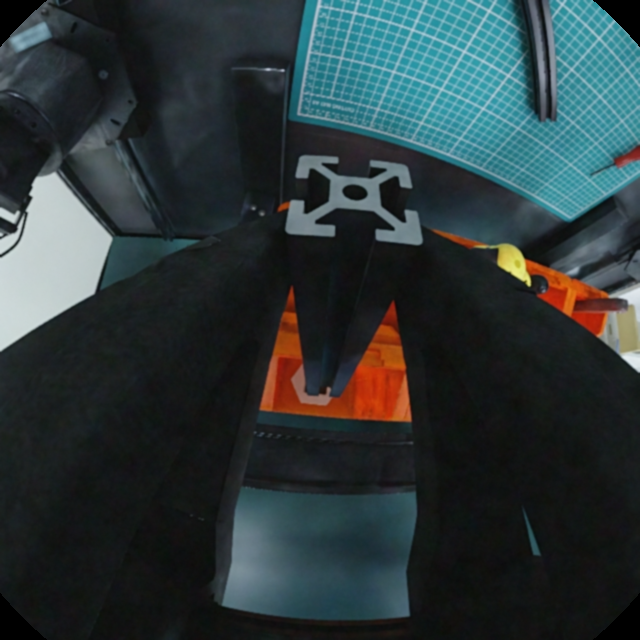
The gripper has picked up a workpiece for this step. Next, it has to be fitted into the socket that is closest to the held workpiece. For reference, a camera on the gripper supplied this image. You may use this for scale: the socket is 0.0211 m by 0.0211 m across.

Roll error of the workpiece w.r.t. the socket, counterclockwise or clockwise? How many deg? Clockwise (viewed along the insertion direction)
counterclockwise, 2°
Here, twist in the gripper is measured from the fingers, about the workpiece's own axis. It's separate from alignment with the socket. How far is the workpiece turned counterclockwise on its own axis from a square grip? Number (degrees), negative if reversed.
0
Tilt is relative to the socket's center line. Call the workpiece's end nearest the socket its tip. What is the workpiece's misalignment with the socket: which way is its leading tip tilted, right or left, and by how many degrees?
Left, 3 degrees
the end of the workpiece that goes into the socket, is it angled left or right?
left
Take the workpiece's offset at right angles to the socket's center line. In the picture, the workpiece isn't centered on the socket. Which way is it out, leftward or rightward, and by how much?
Rightward, 8.8 mm
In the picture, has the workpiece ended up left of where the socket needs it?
No
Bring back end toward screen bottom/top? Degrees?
Toward screen bottom, 9°
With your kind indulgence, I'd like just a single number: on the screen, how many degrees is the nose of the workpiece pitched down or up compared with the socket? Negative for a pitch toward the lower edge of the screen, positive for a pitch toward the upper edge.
-9°
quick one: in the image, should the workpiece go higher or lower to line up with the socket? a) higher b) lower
a
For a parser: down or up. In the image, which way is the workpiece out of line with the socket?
down
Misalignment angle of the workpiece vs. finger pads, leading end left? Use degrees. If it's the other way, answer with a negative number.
+1
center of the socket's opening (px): (315, 382)
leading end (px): (324, 380)
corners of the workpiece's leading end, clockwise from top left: (309, 363), (342, 365), (340, 397), (306, 395)
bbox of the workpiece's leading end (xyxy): [306, 363, 342, 397]
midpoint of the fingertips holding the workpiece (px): (345, 242)
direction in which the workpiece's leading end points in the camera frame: [-0.02, 0.41, 0.91]
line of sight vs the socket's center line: 3°
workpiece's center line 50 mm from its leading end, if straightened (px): (323, 374)
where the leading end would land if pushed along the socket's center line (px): (325, 385)
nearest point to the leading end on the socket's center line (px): (310, 375)
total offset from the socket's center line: 9.3 mm
